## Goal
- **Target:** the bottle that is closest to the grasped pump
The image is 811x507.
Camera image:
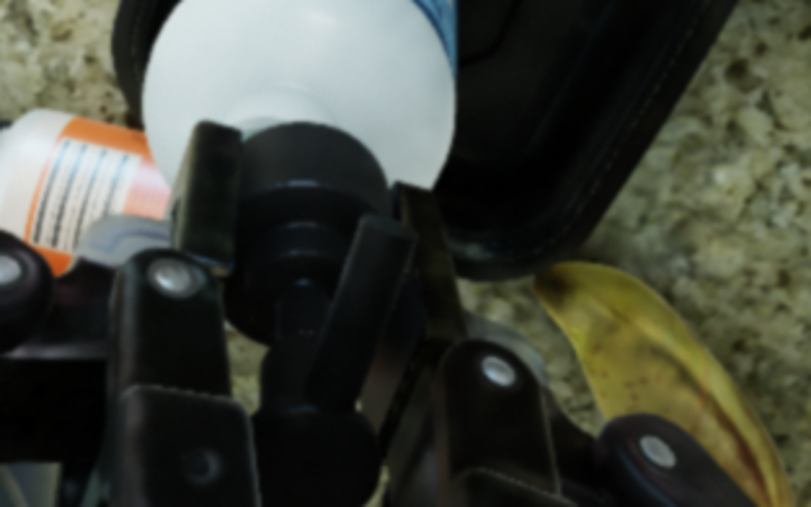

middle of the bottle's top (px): (267, 180)
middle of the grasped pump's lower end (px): (301, 199)
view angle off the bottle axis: 27°
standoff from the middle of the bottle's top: 20.4 mm
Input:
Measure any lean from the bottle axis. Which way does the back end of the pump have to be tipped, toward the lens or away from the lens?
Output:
Toward the lens
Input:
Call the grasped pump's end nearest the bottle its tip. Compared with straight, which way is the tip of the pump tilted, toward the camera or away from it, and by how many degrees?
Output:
Toward the camera, 3°
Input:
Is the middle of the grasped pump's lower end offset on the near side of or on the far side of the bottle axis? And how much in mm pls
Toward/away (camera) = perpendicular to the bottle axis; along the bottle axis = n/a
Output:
9.2 mm to the near side
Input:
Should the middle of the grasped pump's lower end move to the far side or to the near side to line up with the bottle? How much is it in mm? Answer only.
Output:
9.2 mm to the far side
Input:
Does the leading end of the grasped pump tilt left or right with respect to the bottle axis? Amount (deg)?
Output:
10° left
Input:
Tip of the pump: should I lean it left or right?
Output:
Right.
